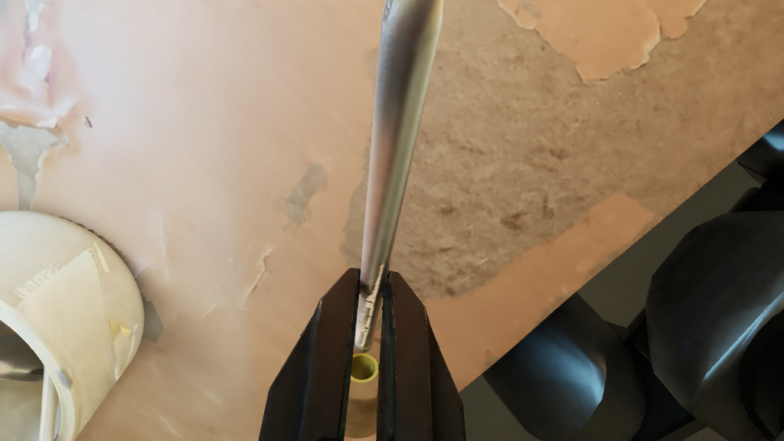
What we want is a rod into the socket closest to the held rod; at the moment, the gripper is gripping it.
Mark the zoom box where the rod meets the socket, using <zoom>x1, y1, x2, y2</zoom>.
<zoom>290, 270, 420, 400</zoom>
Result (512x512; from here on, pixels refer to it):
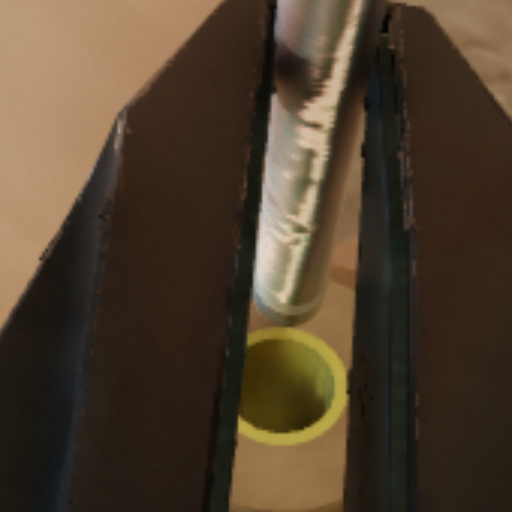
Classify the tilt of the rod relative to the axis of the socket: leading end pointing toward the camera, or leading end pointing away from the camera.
away
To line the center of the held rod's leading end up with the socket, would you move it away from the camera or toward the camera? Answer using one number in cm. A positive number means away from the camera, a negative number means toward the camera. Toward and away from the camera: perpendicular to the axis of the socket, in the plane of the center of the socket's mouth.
-0.15
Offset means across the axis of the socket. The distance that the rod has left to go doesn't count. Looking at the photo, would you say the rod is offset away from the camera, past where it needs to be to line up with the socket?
Yes
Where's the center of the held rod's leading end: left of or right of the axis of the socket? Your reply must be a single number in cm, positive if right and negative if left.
-0.02
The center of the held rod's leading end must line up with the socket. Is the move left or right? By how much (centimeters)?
right, 0.02 cm
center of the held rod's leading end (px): [288, 289]
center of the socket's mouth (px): [280, 385]
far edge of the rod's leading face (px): [292, 253]
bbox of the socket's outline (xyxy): [225, 338, 335, 433]
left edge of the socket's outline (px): [225, 379]
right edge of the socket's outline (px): [335, 390]
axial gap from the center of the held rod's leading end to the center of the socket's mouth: 1.37 cm
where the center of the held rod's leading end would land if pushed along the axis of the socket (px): [280, 371]
